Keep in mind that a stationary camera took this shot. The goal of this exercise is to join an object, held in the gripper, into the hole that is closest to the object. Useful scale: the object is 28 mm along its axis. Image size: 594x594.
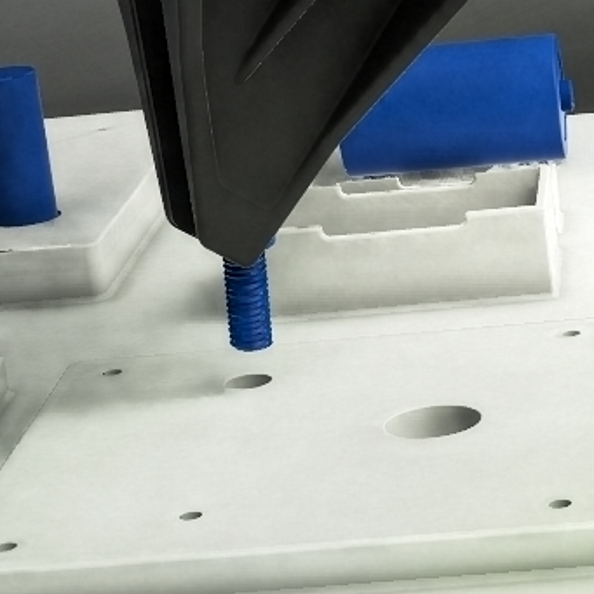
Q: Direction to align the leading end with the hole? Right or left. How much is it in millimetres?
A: 1.5 mm left
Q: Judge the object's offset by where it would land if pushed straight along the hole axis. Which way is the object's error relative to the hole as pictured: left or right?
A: Right
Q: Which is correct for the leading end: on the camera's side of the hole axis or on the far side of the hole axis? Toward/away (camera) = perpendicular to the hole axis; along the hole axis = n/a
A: Camera's side
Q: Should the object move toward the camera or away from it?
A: away
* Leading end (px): (251, 343)
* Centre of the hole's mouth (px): (248, 381)
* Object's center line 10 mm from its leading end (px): (247, 294)
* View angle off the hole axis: 73°
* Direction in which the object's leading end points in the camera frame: [0.05, 0.94, 0.34]
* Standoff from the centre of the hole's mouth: 8.8 mm
